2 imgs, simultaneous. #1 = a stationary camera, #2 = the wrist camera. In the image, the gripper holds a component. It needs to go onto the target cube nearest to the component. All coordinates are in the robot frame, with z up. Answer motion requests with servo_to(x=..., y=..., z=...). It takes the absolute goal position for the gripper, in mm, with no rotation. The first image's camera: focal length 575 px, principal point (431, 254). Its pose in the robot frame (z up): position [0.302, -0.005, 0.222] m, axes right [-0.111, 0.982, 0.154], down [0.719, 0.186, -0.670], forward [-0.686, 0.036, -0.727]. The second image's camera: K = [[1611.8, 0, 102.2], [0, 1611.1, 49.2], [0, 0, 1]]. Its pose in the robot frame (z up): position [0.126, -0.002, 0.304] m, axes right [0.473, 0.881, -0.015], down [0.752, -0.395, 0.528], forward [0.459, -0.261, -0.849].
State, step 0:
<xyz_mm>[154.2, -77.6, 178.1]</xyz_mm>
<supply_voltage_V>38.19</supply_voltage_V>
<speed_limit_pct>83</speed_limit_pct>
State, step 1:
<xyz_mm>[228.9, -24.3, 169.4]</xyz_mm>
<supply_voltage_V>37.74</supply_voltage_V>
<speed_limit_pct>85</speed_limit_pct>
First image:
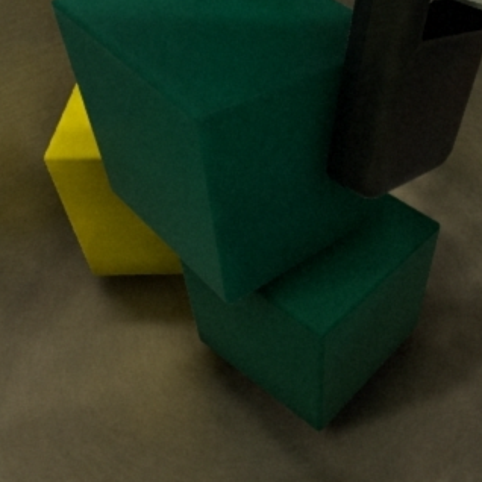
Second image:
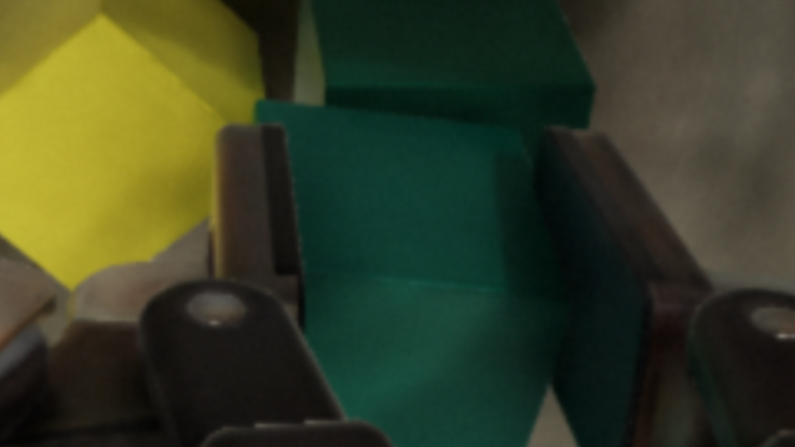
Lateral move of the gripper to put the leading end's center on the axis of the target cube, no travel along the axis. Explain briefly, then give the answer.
Now at [228.9, -24.3, 169.4]
Move by [1.9, 10.0, 0.0]
x: 228.9 + 1.9 = 230.8
y: -24.3 + 10.0 = -14.3
z: 169.4 + 0.0 = 169.4
Answer: servo_to(x=230.8, y=-14.3, z=169.4)
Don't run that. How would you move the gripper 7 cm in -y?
servo_to(x=228.9, y=-94.3, z=169.4)
